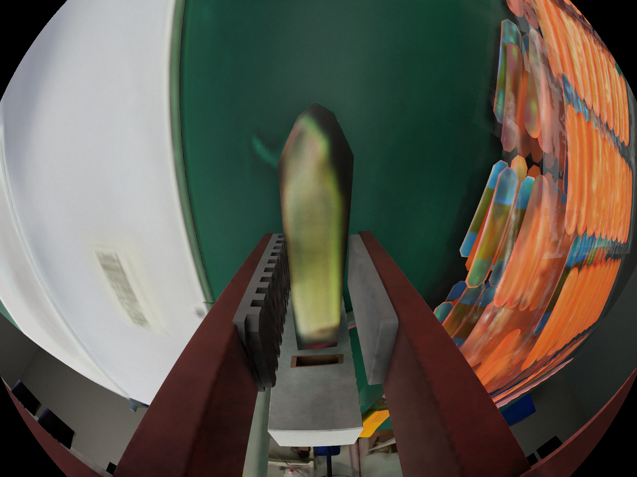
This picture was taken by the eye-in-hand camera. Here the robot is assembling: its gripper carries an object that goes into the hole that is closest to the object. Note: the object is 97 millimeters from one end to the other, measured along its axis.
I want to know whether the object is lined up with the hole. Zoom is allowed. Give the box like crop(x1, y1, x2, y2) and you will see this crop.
crop(240, 200, 410, 370)
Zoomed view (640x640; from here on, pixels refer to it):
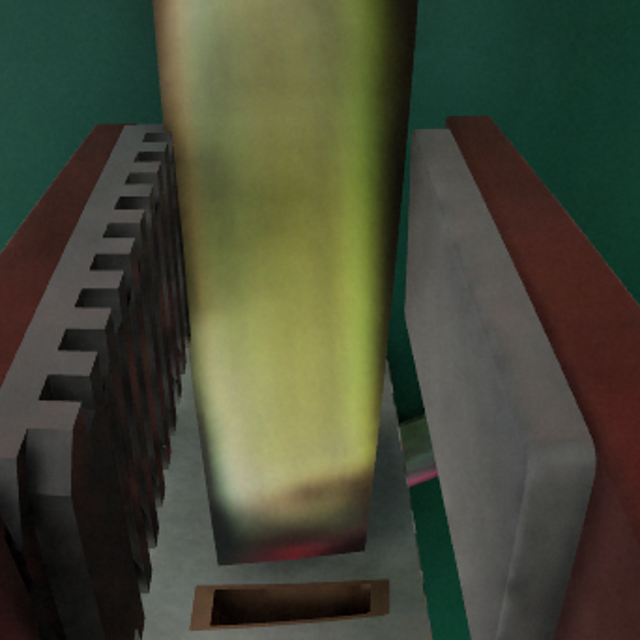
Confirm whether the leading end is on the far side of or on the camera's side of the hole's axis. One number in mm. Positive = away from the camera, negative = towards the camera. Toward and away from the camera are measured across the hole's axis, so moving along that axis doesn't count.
+5.3
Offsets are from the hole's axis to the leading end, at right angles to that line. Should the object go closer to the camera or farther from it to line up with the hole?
Closer
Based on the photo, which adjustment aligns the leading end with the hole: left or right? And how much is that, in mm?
left, 0.3 mm
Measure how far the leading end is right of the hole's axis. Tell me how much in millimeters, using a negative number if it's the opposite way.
+0.3
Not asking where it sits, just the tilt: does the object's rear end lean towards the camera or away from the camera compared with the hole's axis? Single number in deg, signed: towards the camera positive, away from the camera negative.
+1
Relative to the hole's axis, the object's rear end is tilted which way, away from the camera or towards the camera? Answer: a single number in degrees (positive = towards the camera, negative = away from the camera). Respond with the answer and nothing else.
+1
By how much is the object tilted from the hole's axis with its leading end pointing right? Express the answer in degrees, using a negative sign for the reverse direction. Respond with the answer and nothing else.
0
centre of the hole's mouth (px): [291, 606]
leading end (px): [292, 549]
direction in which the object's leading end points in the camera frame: [0.01, 0.86, 0.51]
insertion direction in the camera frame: [0.01, 0.87, 0.49]
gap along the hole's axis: 5.0 mm
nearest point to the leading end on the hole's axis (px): [290, 585]
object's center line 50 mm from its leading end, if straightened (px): [284, 210]
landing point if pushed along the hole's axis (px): [293, 570]
